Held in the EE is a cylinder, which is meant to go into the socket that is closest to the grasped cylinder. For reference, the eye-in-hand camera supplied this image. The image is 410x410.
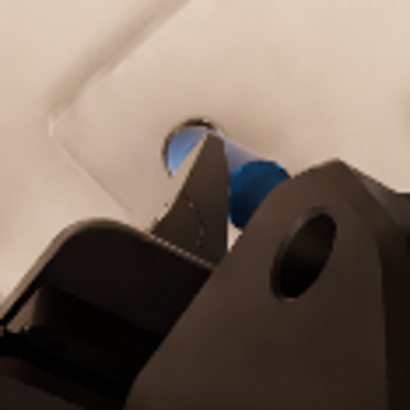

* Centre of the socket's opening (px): (194, 151)
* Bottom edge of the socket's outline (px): (194, 182)
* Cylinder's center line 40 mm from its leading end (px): (245, 188)
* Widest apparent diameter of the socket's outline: 64 px
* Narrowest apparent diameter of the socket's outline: 60 px
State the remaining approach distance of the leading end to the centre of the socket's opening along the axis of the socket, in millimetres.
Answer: Hard to tell at this size: probably 0 to 13 mm. A closer look would settle it.
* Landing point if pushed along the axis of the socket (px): (194, 154)
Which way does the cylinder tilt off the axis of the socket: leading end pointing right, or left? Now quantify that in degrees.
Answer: Left, 2.0°
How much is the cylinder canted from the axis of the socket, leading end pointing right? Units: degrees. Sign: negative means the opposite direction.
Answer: -2.0
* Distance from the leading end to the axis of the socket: 0.6 mm
